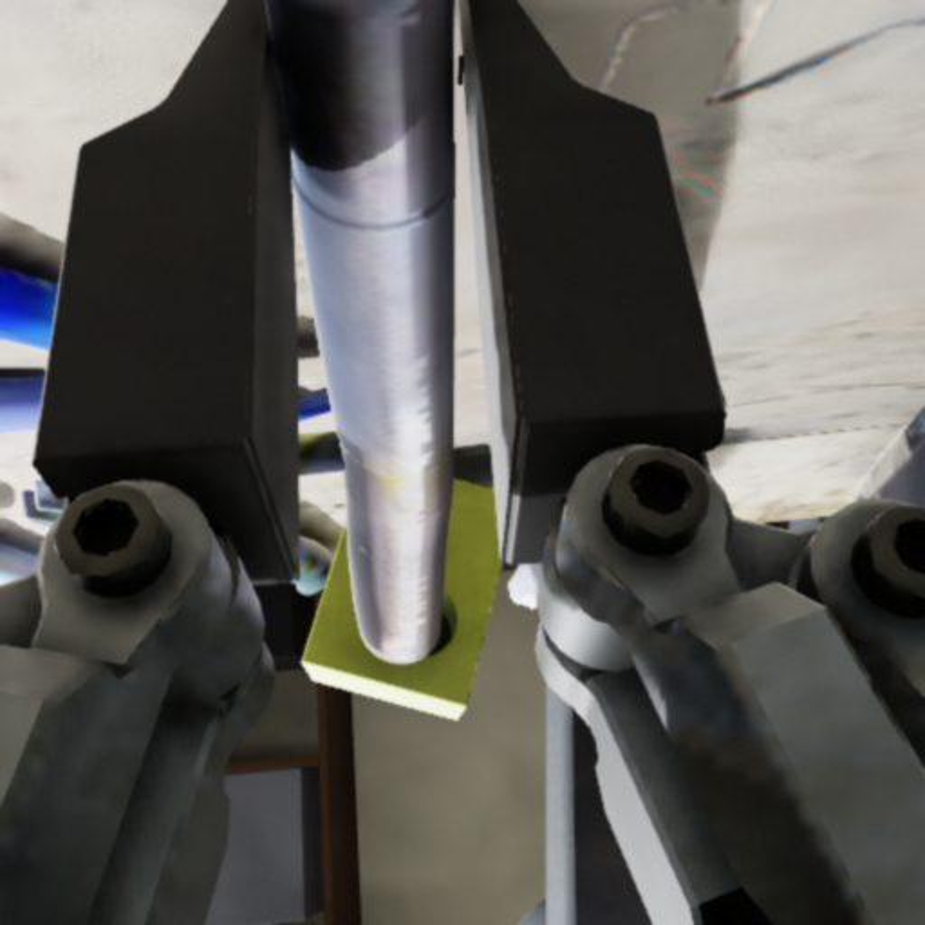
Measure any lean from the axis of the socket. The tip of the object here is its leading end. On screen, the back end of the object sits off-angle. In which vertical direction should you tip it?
Down
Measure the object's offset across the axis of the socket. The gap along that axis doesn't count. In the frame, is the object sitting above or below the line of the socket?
Below
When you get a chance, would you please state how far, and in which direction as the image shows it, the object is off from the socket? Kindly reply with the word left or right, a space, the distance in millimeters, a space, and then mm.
left 4 mm
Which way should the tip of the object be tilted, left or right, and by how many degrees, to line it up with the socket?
Left, 1.7 degrees
